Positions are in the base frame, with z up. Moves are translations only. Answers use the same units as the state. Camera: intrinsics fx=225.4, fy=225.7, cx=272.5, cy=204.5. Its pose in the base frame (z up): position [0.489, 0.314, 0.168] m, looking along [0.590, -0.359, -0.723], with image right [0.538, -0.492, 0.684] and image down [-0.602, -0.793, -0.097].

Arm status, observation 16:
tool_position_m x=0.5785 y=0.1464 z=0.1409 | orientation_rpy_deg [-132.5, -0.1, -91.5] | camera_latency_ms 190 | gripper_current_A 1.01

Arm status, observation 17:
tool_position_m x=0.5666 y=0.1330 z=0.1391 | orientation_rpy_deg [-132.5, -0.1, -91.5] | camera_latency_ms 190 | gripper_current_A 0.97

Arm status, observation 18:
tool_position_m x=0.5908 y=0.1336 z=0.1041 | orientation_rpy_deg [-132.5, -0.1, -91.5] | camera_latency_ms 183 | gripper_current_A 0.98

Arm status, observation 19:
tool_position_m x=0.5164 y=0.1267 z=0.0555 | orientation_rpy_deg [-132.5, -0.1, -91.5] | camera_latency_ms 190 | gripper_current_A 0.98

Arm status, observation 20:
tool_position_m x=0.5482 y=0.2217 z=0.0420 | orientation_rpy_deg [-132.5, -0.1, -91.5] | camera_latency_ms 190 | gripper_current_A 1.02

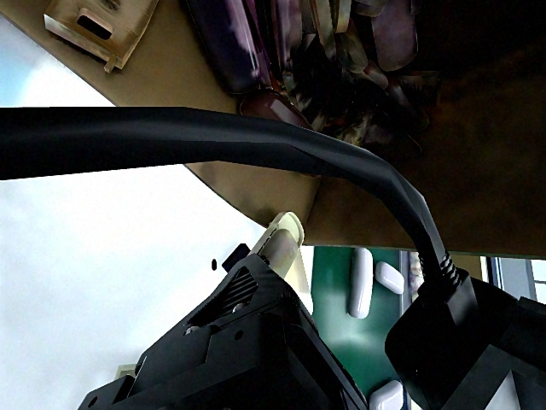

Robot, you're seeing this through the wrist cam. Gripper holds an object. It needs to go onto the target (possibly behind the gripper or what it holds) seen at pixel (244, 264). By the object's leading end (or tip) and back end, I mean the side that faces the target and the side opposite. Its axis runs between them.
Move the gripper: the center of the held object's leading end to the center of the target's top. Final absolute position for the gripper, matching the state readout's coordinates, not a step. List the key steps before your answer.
Now at x=0.5482 y=0.2217 z=0.0420
Move by x=0.0024 y=-0.0045 z=-0.0300
x: 0.5482 + 0.0024 = 0.5506
y: 0.2217 - 0.0045 = 0.2172
z: 0.0420 - 0.0300 = 0.0120
Answer: x=0.5506 y=0.2172 z=0.0120
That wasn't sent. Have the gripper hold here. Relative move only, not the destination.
x=0.0000 y=0.0000 z=0.0000
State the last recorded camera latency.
190 ms
